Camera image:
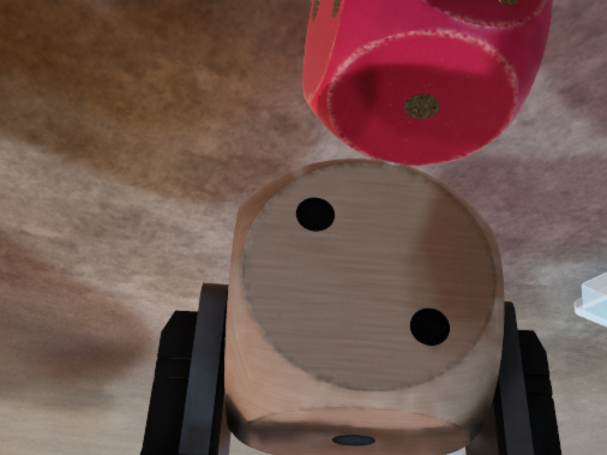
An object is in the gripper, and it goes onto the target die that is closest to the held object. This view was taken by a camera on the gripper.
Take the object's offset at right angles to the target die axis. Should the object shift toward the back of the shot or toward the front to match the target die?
Toward the back
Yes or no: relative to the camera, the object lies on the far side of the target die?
No
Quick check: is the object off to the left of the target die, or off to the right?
It's off to the left.
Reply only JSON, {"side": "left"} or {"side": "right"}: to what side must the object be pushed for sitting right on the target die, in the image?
{"side": "right"}
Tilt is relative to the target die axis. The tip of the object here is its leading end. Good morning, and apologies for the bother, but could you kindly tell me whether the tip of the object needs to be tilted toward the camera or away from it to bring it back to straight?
Away
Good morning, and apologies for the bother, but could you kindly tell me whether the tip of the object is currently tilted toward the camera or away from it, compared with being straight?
Toward
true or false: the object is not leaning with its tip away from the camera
true
